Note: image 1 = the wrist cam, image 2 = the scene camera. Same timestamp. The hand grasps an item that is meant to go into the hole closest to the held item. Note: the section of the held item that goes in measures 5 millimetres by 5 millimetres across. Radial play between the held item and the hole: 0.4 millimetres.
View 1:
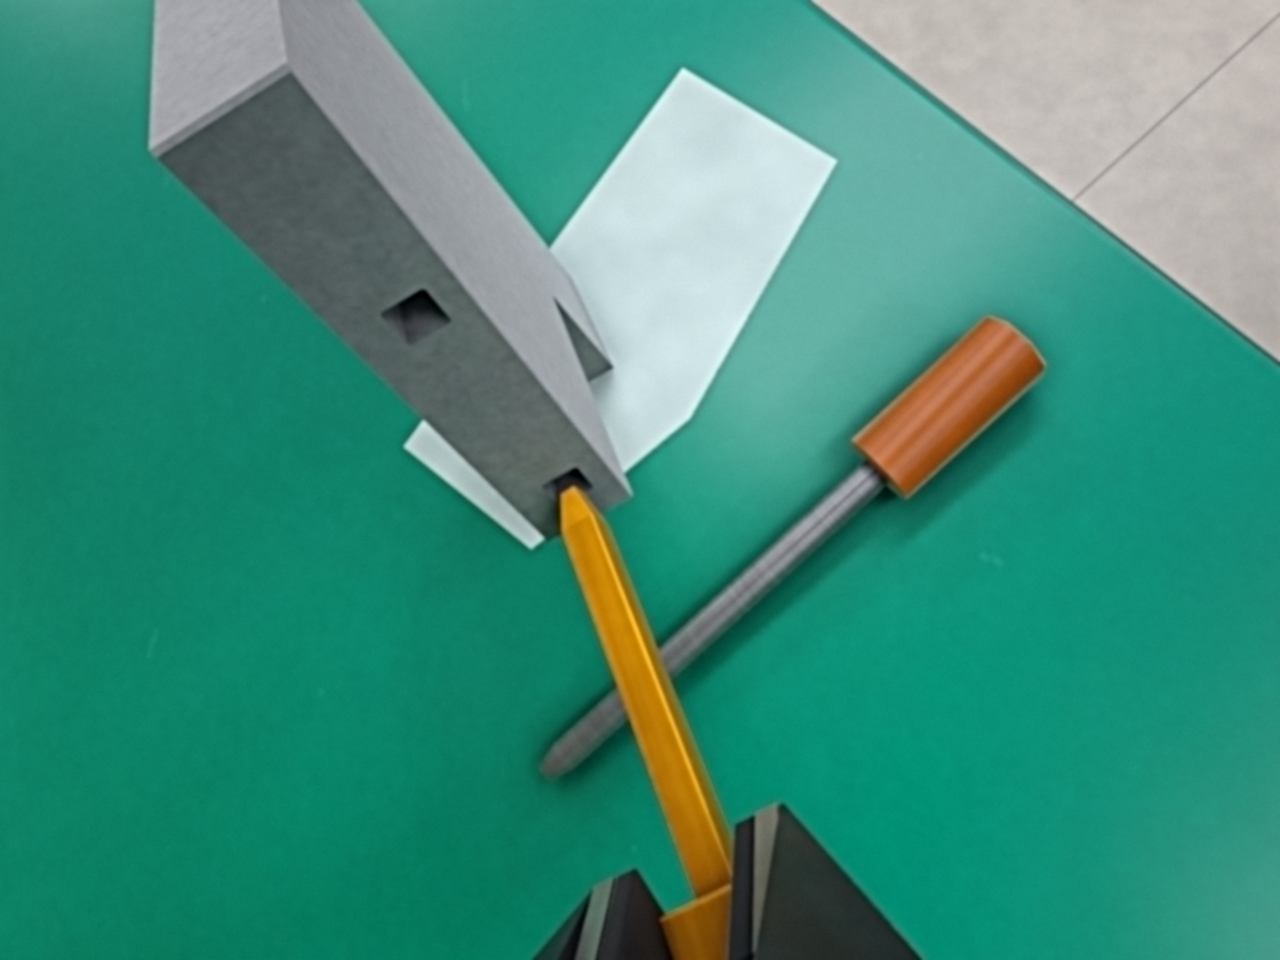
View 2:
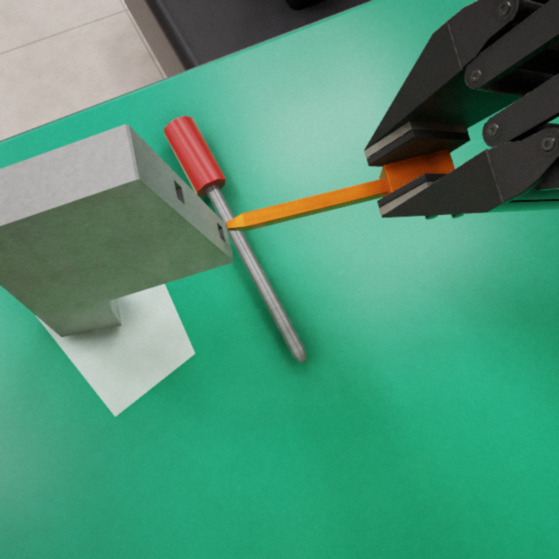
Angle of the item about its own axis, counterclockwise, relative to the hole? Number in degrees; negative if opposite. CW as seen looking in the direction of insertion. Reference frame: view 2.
+5

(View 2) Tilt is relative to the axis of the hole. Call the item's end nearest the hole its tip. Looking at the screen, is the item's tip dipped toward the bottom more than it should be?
No

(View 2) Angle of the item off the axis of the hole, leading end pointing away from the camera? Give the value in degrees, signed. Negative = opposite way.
-8

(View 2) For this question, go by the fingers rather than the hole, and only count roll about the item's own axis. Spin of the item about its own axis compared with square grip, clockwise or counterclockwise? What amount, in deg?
Counterclockwise, 1°

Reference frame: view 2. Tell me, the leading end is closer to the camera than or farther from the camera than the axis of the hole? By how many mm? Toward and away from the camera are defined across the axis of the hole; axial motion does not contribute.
Closer, 1.5 mm

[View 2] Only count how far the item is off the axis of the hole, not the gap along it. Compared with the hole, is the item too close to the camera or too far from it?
Too close

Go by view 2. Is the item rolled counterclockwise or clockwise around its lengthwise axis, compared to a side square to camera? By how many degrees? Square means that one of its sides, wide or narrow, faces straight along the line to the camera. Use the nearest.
Hard to tell from this view: probably between 36° clockwise and 5° clockwise. I'd look again from closer, or from another side.
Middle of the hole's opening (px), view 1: [567, 486]
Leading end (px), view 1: [571, 492]
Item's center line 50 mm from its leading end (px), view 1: [710, 856]
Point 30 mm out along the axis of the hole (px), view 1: [630, 668]
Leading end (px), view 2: [226, 226]
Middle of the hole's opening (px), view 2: [221, 232]
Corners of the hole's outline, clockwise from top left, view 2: [216, 222], [222, 227], [225, 242], [220, 238]
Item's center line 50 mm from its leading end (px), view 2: [373, 190]
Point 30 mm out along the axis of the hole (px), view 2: [306, 205]
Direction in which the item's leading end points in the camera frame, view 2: [-0.97, 0.24, 0.01]
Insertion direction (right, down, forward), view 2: [-0.95, 0.29, 0.15]
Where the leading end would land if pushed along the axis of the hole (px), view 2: [219, 229]
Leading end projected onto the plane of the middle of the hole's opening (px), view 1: [565, 477]

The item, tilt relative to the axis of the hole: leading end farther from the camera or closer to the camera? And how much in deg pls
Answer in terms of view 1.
Closer, 8°
